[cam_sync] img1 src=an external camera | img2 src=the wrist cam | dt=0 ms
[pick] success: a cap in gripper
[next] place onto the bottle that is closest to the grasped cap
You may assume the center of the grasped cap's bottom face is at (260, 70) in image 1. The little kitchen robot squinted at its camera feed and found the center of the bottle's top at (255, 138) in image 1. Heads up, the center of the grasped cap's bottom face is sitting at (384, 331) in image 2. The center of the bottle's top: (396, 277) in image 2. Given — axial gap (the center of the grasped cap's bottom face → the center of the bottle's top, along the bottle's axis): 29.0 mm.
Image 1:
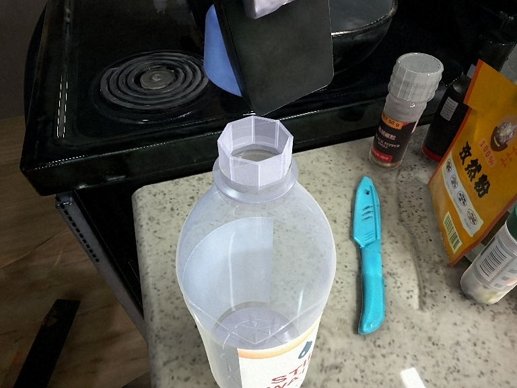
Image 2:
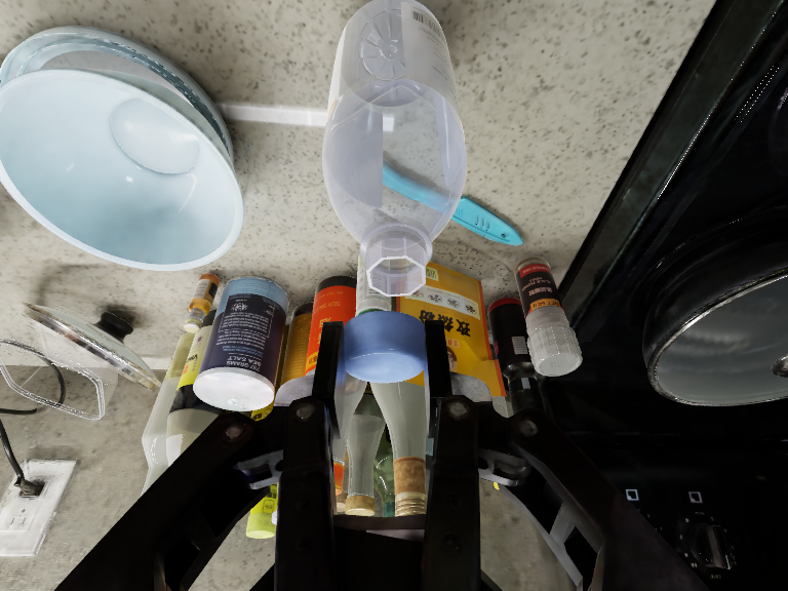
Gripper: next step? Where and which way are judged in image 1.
Swing the cap's tail end 6.9 deg left and 3.0 deg to the near side, pivoting on its leading end. Shift the cap 1.7 mm left and 4.8 mm to the far side. Then guide it straight on.
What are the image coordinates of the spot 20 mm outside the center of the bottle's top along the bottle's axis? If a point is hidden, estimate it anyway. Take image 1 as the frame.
(254, 88)
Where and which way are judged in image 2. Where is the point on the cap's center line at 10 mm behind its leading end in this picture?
(384, 355)
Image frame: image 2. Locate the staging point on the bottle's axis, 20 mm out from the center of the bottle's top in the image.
(397, 313)
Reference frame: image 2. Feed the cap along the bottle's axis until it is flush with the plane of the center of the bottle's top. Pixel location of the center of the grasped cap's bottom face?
(384, 277)
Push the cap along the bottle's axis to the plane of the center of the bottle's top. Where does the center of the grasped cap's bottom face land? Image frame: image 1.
(260, 147)
